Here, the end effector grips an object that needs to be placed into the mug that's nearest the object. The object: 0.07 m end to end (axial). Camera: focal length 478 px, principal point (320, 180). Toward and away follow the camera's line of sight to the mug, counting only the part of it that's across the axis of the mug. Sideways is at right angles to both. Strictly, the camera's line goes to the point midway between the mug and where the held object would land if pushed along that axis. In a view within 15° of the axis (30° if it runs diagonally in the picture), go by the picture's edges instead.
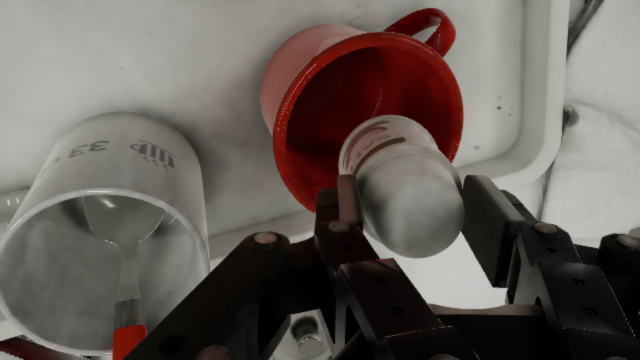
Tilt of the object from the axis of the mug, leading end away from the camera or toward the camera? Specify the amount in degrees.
away, 17°
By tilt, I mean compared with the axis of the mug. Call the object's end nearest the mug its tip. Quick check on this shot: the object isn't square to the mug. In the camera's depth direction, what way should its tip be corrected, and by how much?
Toward the camera, 17°
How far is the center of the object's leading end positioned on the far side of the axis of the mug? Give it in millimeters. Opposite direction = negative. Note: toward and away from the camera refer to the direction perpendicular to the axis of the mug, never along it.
10.5
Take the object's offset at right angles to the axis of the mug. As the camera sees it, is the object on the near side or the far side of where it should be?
the far side
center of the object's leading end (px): (388, 164)
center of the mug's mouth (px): (374, 138)
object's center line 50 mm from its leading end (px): (409, 199)
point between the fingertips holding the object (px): (407, 199)
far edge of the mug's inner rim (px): (427, 188)
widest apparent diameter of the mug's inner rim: 184 px
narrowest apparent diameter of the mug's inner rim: 159 px
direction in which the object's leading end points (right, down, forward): [-0.01, -0.27, 0.96]
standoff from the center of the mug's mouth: 7.7 mm
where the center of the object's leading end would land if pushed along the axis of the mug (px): (382, 158)
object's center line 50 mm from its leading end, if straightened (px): (443, 217)
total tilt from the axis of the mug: 17°
